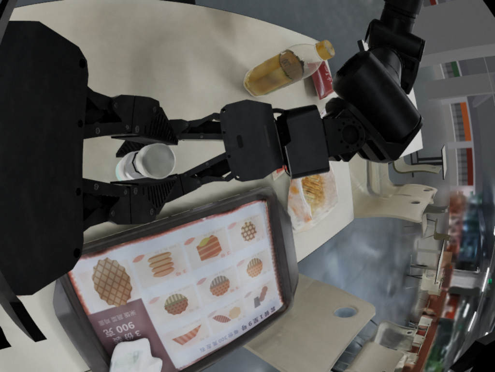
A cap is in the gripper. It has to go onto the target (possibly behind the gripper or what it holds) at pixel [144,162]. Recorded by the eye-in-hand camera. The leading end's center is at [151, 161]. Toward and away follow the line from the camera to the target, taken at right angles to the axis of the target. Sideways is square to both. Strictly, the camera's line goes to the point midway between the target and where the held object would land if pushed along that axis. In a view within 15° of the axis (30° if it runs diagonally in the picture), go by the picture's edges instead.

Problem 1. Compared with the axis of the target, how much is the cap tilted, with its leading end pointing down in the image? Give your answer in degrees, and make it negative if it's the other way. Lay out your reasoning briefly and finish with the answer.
Leading end at [151, 161]
20 mm back along its center line: [157, 161]
If it were straight, that would be at [157, 158]
The difference has a component of 2.8 px down in the image
At about 1.17 px/mm, that's 2.8 / 1.17 = 2.4 mm
Its tail end leans asin(2.4 / 20) = 7° that way, so its leading end points up in the image
Final answer: -7
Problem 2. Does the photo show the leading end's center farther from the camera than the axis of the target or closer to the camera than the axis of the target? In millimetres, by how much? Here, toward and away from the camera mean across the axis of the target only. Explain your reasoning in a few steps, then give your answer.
Leading end at [151, 161], target at [144, 162]
Gap along the axis ≈ 7.3 mm
Pushed straight on, it lands at [149, 162]
Its miss has a component of 4.7 px farther from the camera
Scale that way ≈ 1.0 px/mm
Offset = 4.7 / 1.0 = 4.7 mm
Final answer: 4.7 mm farther
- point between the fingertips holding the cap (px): [163, 161]
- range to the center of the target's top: 22.9 cm
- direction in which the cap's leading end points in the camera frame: [-0.64, -0.09, 0.77]
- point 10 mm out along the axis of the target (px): [146, 161]
